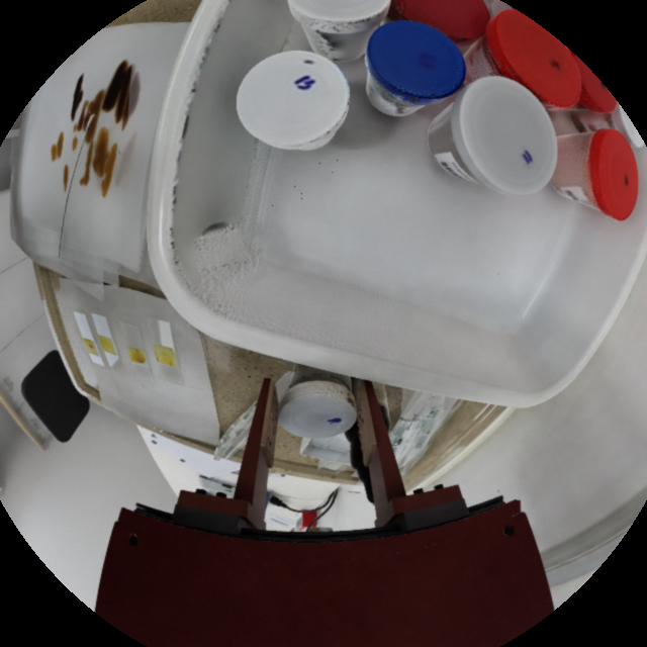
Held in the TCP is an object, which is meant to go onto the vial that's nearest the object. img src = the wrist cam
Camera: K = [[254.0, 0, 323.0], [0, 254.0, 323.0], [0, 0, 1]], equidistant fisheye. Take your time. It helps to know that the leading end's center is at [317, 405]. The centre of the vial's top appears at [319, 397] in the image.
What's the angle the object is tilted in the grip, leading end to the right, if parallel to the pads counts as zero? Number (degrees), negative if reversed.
0
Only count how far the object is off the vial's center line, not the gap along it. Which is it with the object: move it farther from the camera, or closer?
Move it farther from the camera, 3.7 mm.
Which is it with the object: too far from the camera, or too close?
Too close to the camera, 3.7 mm.
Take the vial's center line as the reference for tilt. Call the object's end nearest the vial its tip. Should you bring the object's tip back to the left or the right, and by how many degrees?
The right, 5°
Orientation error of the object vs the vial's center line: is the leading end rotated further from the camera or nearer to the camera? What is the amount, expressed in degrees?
2° nearer
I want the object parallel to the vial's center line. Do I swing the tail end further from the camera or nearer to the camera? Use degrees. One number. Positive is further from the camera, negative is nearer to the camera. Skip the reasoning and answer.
-2
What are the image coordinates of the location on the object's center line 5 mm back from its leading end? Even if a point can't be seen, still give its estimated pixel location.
[317, 412]
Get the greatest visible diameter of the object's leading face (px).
76
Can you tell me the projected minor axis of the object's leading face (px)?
46
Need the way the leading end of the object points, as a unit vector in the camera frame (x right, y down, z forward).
[-0.04, -0.56, 0.83]
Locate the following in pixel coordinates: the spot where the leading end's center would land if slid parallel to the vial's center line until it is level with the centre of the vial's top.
[318, 393]
